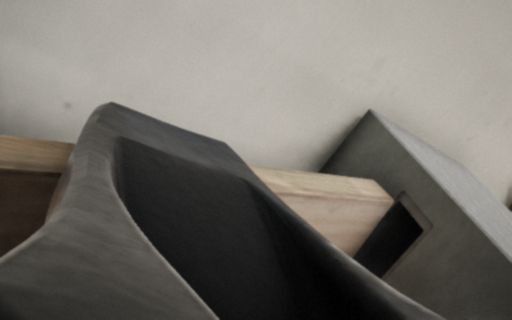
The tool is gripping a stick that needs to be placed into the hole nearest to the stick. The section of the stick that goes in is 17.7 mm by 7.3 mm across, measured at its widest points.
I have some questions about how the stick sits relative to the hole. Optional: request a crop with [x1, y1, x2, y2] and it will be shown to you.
[260, 80, 500, 320]
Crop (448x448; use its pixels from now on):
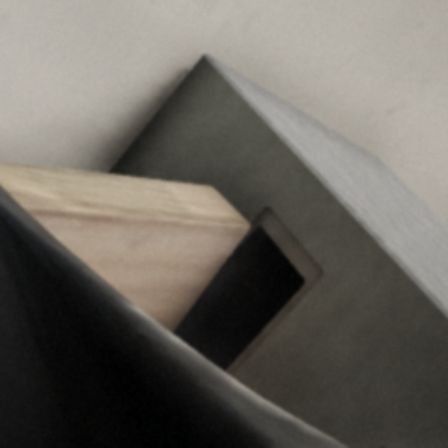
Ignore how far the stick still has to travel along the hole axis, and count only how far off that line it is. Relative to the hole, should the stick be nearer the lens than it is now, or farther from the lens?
Nearer
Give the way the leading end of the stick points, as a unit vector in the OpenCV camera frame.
[0.72, 0.09, 0.69]
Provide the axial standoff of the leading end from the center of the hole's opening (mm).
2.0
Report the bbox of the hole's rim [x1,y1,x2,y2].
[146, 224, 306, 415]
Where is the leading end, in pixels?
(189, 264)
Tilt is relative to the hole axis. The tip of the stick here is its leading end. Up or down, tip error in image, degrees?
Up 13°
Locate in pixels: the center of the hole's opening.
(222, 319)
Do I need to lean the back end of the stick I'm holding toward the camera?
No.
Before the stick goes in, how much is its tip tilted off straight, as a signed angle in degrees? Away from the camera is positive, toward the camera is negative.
+12°
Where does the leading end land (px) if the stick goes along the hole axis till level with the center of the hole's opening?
(201, 269)
